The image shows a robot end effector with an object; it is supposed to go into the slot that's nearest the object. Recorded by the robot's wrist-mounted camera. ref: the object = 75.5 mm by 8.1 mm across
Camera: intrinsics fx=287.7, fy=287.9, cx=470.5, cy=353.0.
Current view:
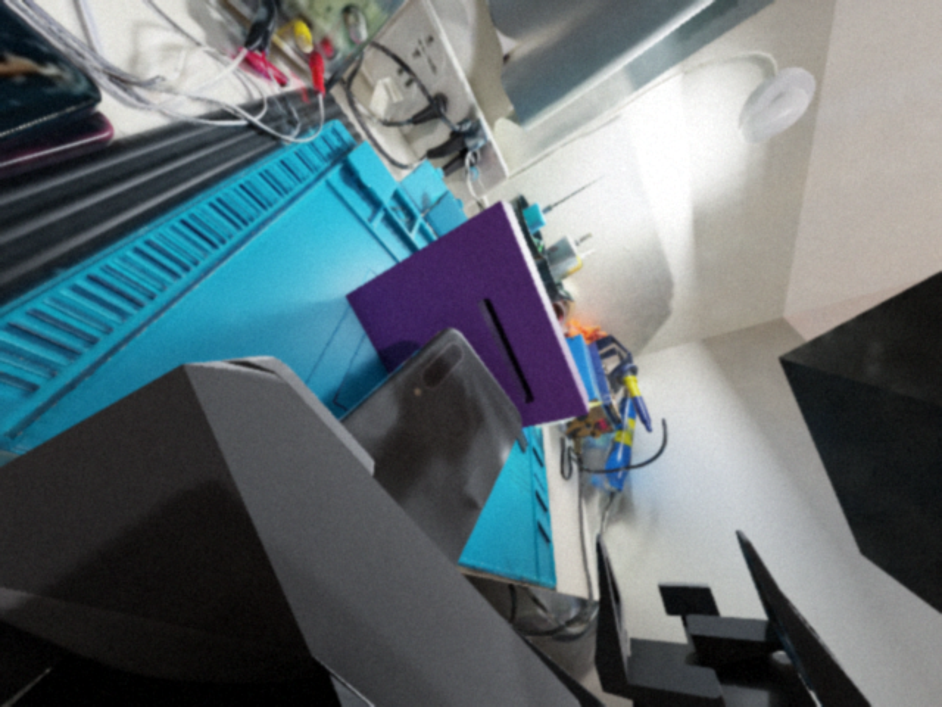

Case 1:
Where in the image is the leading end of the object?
[487, 374]
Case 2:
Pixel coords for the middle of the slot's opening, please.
[506, 353]
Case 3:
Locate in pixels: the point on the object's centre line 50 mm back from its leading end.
[442, 437]
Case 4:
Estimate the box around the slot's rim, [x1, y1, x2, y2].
[476, 296, 535, 404]
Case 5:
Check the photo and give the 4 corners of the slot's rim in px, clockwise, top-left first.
[476, 302], [488, 296], [535, 401], [523, 404]
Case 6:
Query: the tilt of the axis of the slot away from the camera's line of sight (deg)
25°
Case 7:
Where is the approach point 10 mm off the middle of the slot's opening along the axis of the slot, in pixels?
[503, 358]
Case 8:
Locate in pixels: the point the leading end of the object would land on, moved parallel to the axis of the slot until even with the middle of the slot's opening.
[497, 359]
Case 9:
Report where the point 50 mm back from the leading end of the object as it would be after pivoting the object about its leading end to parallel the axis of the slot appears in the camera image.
[455, 422]
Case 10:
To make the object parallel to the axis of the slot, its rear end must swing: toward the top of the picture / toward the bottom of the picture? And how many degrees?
up, 13°
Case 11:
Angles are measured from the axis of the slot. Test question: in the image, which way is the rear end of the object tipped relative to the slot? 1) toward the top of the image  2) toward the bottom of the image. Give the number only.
2
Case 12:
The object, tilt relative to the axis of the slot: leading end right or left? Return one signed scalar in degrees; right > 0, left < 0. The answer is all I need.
9
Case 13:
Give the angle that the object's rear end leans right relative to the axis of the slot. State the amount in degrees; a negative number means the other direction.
-9
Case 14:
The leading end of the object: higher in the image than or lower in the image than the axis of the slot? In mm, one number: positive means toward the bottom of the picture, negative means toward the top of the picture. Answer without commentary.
5.4
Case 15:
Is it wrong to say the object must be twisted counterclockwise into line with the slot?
Yes
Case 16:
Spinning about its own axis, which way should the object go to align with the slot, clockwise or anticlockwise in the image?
It should go clockwise.
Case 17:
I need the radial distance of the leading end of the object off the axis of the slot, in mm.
8.1 mm
